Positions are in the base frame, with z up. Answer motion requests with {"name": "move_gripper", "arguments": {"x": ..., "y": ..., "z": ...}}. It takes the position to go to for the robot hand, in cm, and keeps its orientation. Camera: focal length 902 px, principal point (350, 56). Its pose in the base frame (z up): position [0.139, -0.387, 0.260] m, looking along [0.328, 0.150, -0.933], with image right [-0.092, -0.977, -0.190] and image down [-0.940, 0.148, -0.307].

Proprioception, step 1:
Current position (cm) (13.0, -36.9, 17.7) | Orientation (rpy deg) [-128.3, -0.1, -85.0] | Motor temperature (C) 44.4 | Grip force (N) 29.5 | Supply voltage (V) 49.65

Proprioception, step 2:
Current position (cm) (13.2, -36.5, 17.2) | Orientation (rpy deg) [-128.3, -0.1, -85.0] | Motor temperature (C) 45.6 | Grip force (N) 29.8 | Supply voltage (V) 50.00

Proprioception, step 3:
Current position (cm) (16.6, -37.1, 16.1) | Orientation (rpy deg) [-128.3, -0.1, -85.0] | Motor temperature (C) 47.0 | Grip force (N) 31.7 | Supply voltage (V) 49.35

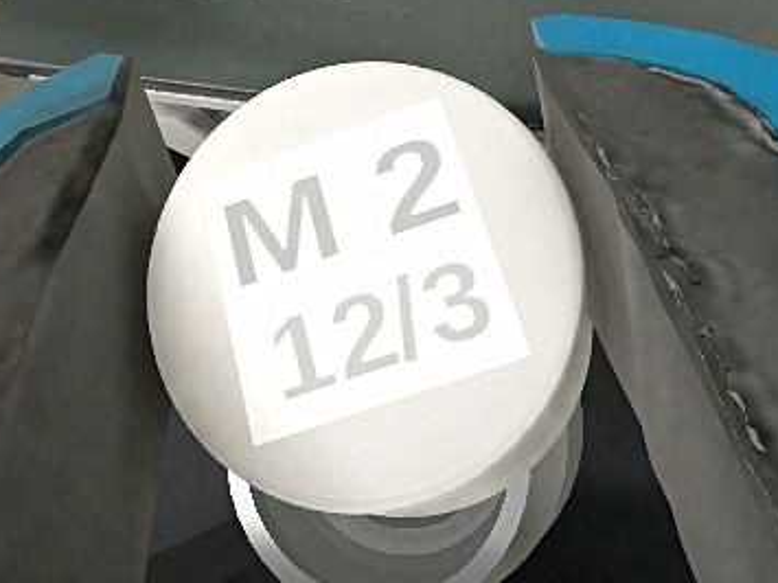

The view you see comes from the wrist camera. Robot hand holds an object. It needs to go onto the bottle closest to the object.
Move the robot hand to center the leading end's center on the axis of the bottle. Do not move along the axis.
{"name": "move_gripper", "arguments": {"x": 15.2, "y": -36.5, "z": 16.1}}

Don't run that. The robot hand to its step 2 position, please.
{"name": "move_gripper", "arguments": {"x": 13.2, "y": -36.5, "z": 17.2}}

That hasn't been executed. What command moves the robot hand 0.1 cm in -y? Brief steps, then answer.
Now at (16.6, -37.1, 16.1)
Move by (0.0, -0.1, 0.0)
x: 16.6 + 0.0 = 16.6
y: -37.1 - 0.1 = -37.2
z: 16.1 + 0.0 = 16.1
=> {"name": "move_gripper", "arguments": {"x": 16.6, "y": -37.2, "z": 16.1}}
